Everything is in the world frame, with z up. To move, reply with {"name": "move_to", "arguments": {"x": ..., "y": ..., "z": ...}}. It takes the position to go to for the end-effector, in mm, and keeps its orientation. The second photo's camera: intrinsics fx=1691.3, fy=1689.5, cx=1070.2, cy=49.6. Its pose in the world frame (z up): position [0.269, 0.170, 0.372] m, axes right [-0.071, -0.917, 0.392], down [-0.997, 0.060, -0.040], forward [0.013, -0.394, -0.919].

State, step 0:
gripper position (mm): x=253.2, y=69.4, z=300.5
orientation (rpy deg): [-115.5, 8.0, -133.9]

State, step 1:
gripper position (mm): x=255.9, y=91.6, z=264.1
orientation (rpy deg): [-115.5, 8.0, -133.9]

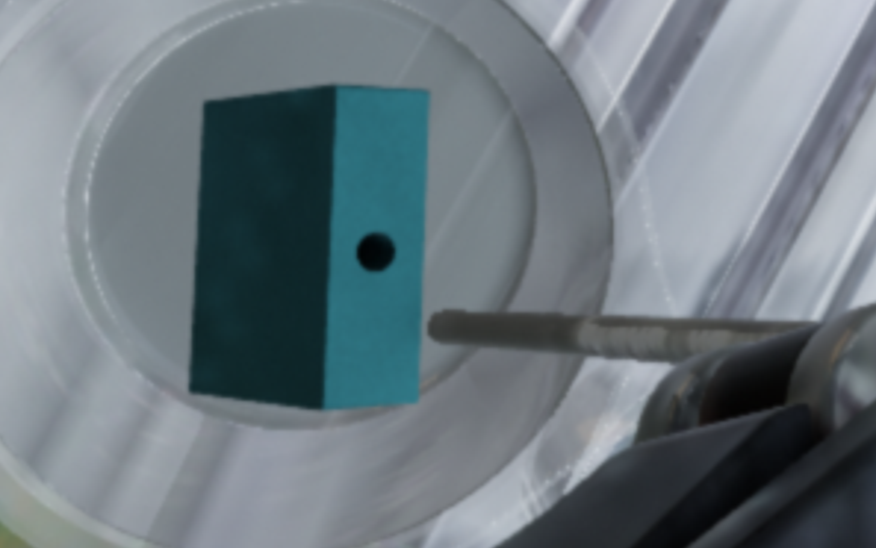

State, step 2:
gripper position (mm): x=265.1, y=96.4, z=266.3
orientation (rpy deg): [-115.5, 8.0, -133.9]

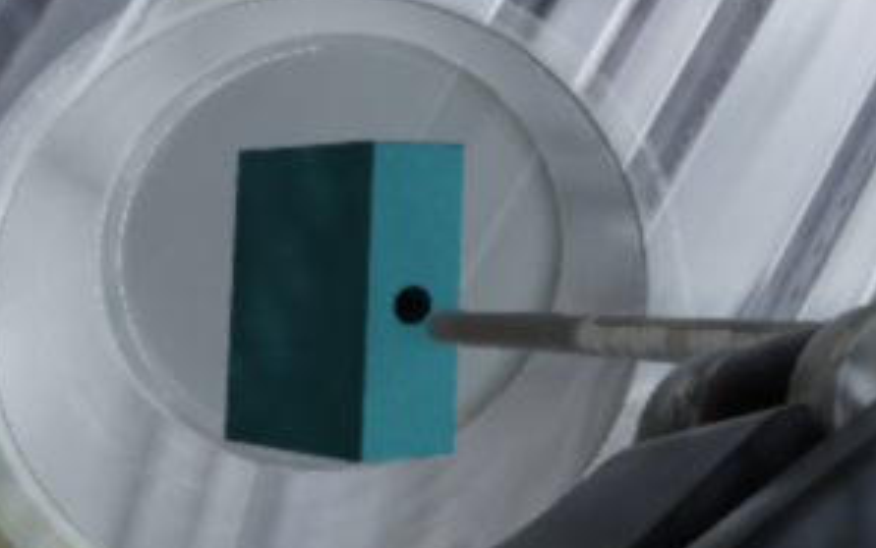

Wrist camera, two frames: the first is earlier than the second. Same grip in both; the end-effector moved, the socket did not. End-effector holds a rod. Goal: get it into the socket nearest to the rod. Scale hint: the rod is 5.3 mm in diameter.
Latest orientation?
[-115.5, 8.0, -133.9]
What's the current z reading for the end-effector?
266.3
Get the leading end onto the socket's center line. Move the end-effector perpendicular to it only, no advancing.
{"name": "move_to", "arguments": {"x": 269.1, "y": 99.8, "z": 267.9}}
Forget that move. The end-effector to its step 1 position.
{"name": "move_to", "arguments": {"x": 255.9, "y": 91.6, "z": 264.1}}
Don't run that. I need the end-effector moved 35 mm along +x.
{"name": "move_to", "arguments": {"x": 300.1, "y": 96.4, "z": 266.3}}
